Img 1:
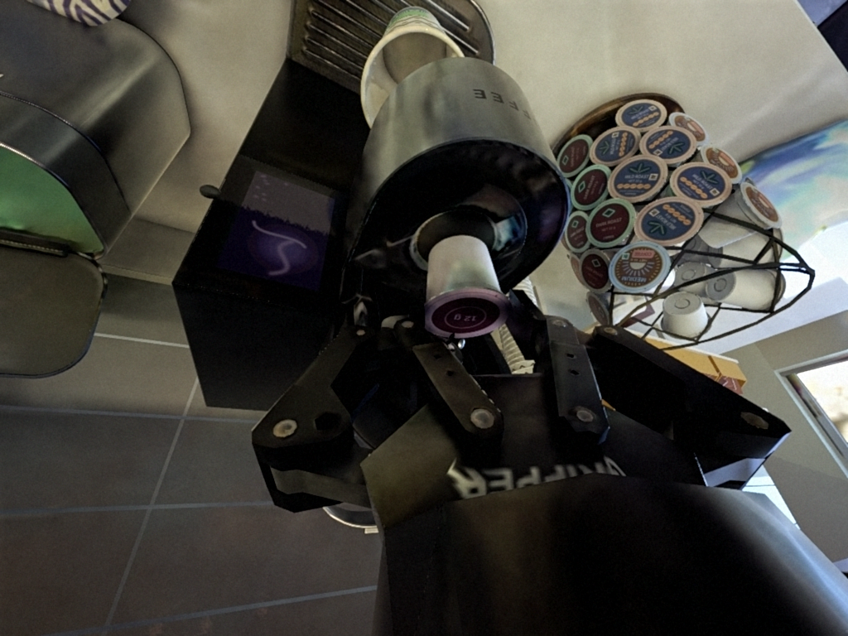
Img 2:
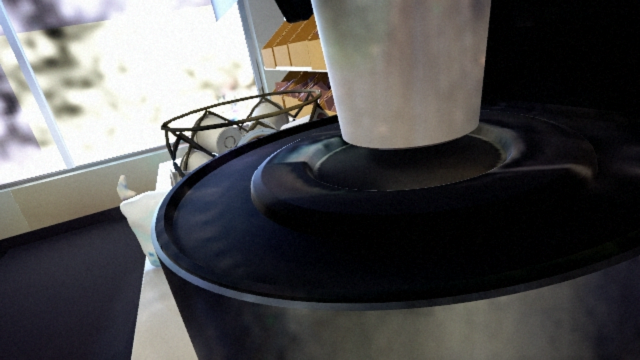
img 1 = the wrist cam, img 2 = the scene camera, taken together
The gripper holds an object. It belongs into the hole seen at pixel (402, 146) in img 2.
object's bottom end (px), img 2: (407, 129)
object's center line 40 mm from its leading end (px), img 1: (464, 310)
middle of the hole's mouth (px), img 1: (456, 246)
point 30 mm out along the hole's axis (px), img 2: (391, 28)

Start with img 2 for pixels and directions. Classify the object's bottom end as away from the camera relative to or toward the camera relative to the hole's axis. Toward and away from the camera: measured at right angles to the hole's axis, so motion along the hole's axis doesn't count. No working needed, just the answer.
away

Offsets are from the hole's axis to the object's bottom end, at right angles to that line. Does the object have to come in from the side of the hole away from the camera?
Yes
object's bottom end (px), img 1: (458, 256)
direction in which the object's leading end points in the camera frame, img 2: [0.16, 0.92, 0.36]

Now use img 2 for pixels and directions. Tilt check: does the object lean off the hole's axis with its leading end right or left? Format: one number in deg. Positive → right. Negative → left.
-1
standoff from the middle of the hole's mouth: 2.9 mm
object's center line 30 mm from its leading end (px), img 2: (399, 14)
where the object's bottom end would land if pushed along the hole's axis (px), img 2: (408, 139)

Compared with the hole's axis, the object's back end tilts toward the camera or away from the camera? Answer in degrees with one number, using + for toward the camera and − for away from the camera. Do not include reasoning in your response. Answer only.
0

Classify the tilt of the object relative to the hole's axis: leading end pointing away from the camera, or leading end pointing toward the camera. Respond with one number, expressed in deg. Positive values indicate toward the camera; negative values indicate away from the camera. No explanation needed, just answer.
0
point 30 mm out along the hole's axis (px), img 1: (461, 285)
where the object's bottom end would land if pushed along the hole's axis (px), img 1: (457, 253)
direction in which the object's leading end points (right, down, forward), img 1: [-0.03, -0.85, 0.52]

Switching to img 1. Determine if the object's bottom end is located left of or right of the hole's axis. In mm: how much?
right, 0.4 mm
